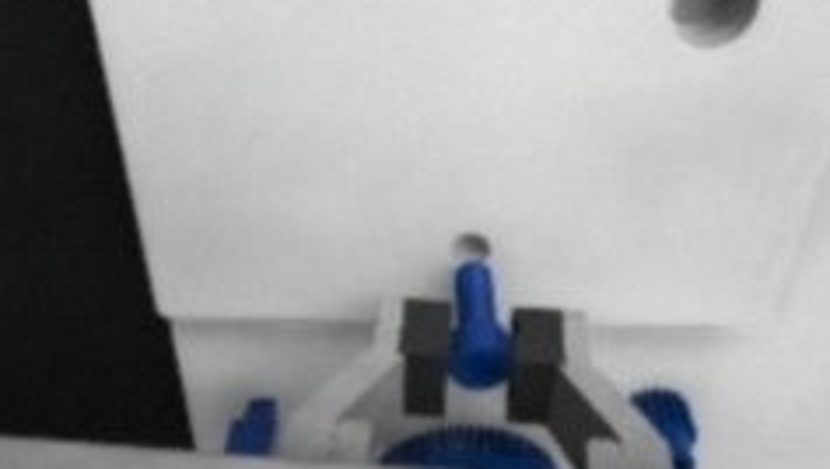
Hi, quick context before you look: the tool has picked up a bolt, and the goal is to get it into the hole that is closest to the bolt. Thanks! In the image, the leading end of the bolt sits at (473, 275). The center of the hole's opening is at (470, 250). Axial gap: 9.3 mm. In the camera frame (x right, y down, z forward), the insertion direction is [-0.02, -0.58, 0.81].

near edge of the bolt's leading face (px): (472, 261)
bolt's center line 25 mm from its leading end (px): (479, 358)
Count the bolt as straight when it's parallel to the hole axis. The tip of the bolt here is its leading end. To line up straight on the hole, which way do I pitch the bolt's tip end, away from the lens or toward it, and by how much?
Away from the lens, 4°
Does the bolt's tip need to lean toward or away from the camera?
It needs to lean away from the camera.
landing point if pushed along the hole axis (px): (471, 251)
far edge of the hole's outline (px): (471, 266)
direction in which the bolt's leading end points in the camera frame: [-0.02, -0.64, 0.77]
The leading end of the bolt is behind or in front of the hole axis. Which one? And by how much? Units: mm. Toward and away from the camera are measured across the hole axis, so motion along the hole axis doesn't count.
0 mm
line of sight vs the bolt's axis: 42 degrees
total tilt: 4 degrees
